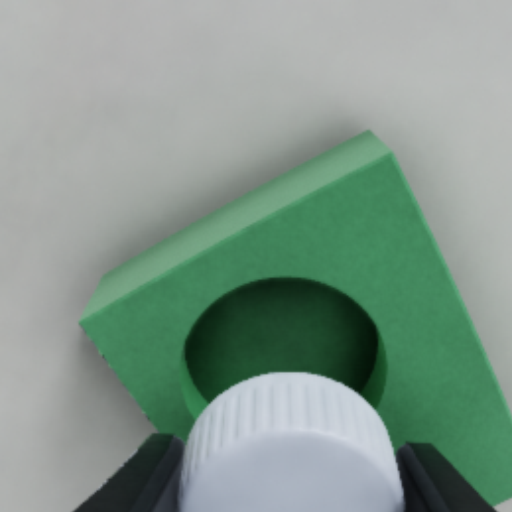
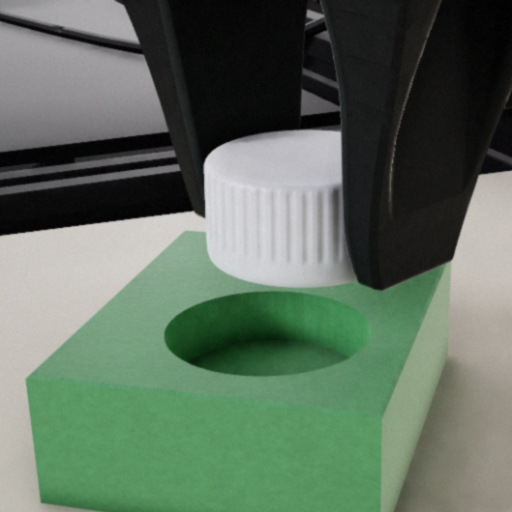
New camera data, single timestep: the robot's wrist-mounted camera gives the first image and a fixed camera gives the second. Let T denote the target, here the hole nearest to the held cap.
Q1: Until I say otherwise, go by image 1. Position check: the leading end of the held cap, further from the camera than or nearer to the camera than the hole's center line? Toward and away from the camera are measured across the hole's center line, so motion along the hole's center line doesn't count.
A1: further

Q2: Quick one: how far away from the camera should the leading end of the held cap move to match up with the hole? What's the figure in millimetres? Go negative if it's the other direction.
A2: -10.4

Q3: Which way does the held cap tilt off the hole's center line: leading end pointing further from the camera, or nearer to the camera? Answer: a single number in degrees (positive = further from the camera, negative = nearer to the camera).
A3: 1

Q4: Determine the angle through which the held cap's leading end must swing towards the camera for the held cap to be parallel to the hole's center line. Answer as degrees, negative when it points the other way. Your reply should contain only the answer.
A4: 1
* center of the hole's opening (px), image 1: (283, 375)
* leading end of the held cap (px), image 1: (288, 463)
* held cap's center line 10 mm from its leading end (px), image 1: (290, 497)
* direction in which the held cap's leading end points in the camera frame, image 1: [-0.02, -0.48, 0.88]
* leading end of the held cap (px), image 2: (304, 249)
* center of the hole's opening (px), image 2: (267, 330)
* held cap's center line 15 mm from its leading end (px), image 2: (303, 172)
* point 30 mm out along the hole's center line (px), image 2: (262, 172)
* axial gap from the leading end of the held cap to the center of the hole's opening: 12.8 mm
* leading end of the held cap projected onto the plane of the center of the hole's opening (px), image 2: (305, 313)
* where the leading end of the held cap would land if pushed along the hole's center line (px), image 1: (285, 424)

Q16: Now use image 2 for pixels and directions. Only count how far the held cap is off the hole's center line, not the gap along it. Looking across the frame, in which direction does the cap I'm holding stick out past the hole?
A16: To the right.

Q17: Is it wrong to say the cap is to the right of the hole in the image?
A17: No

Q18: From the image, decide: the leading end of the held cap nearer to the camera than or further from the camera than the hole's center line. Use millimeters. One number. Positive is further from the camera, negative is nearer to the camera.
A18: 7.6

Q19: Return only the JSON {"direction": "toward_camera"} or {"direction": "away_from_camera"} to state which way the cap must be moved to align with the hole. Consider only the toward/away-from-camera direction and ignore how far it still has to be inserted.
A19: {"direction": "toward_camera"}
